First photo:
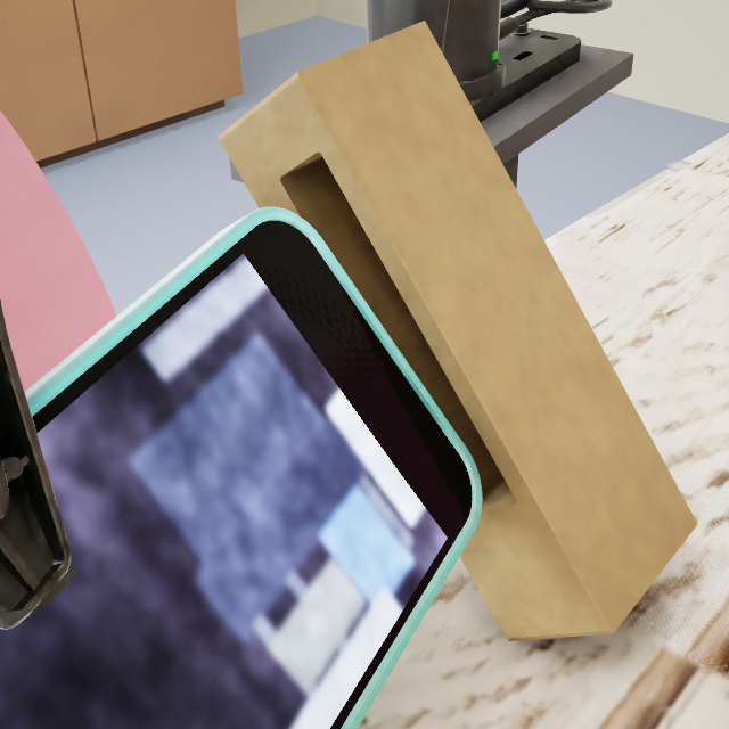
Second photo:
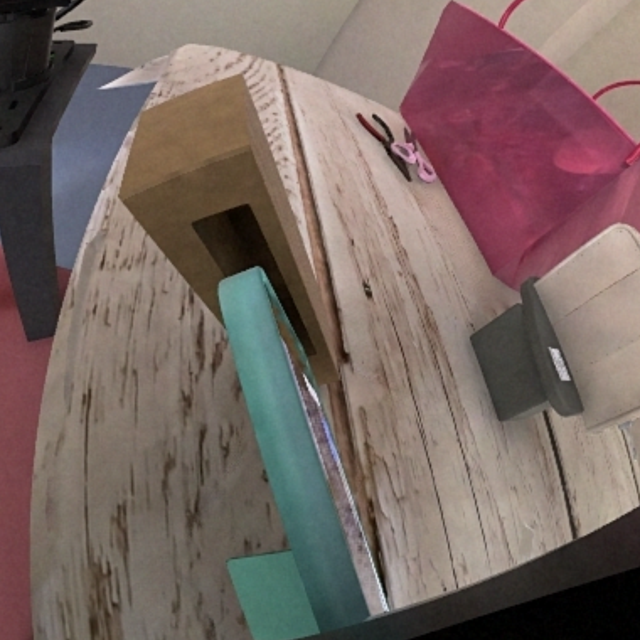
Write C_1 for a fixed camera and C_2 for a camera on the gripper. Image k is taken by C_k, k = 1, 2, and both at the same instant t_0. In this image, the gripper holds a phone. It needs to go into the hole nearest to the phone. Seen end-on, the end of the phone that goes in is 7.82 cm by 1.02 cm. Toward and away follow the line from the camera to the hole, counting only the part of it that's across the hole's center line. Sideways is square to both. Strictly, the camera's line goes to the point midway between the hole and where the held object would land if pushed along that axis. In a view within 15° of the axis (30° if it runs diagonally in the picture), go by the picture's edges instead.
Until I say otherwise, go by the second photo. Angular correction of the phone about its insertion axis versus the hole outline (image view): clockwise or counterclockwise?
counterclockwise

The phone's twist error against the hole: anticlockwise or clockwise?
The twist error is clockwise.

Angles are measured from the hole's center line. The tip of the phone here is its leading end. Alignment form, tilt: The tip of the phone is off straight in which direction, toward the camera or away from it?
The tip is off straight by 7° toward the camera.

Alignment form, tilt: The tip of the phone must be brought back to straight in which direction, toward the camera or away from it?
The tip must be brought back 7° away from the camera.

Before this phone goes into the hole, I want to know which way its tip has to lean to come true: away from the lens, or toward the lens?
Away from the lens

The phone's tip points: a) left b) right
a
